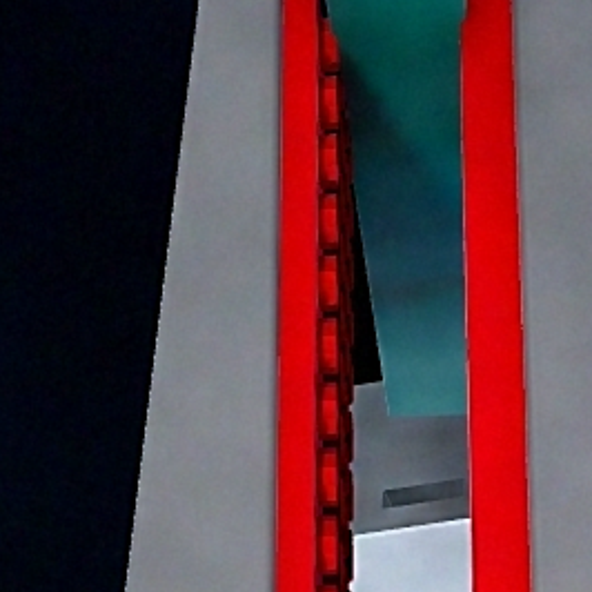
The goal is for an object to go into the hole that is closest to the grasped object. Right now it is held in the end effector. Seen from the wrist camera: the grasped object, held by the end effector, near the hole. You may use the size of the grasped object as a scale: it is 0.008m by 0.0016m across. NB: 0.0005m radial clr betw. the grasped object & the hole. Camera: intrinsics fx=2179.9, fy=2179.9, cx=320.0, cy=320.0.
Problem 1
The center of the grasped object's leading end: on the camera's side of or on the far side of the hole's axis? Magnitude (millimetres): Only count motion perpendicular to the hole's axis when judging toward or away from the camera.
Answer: camera's side, 1.9 mm
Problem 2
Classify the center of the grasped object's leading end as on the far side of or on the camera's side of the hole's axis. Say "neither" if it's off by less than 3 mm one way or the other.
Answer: neither
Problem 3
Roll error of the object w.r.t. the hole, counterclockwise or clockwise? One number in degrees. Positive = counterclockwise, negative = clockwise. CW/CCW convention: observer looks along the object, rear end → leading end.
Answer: 0
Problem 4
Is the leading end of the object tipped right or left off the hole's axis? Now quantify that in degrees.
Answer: left, 4°
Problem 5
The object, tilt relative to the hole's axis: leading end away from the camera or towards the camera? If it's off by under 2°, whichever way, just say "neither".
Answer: away
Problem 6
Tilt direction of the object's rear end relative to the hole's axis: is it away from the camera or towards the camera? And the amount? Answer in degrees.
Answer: towards, 33°
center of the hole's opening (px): (422,493)
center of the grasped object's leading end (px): (428,408)
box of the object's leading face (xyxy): [388, 399, 468, 417]
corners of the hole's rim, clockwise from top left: (383,490), (464,478), (463,496), (381,509)
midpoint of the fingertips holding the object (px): (403,98)
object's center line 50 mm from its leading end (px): (416,251)
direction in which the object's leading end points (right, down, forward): [0.07, 0.28, 0.96]
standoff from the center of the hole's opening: 12.7 mm
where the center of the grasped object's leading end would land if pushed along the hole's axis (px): (464,488)
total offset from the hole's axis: 4.6 mm
